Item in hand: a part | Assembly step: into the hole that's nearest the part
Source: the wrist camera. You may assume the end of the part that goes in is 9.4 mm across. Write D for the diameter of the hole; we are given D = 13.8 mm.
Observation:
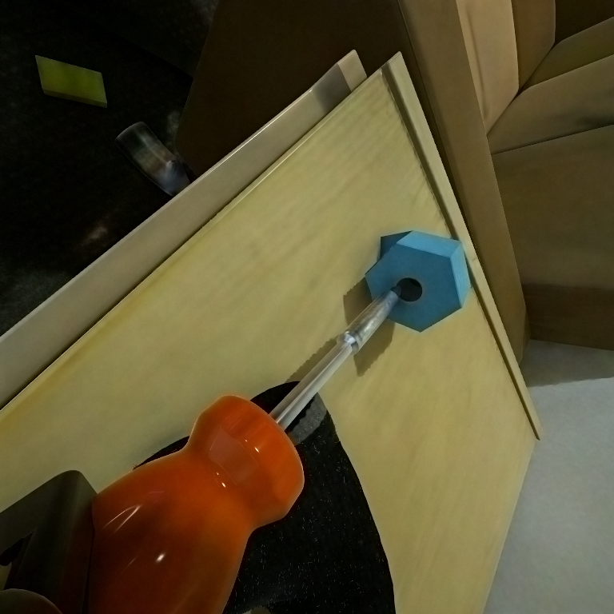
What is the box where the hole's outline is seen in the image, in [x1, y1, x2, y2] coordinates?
[395, 277, 422, 301]
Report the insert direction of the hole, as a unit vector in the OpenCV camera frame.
[0.59, -0.42, 0.69]
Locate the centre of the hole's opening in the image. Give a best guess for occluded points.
(408, 289)
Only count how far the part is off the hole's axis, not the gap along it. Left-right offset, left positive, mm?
4.9 mm
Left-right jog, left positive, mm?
-4.9 mm
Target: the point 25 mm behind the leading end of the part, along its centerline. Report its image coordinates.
(381, 306)
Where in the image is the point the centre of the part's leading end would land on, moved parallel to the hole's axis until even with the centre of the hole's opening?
(399, 287)
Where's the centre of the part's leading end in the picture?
(399, 287)
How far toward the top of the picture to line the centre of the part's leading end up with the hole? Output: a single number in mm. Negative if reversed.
-0.1
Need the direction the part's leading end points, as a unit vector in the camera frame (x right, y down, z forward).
[0.58, -0.42, 0.70]
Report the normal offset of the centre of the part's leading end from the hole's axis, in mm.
4.9 mm
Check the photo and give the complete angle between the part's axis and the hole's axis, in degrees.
0 deg
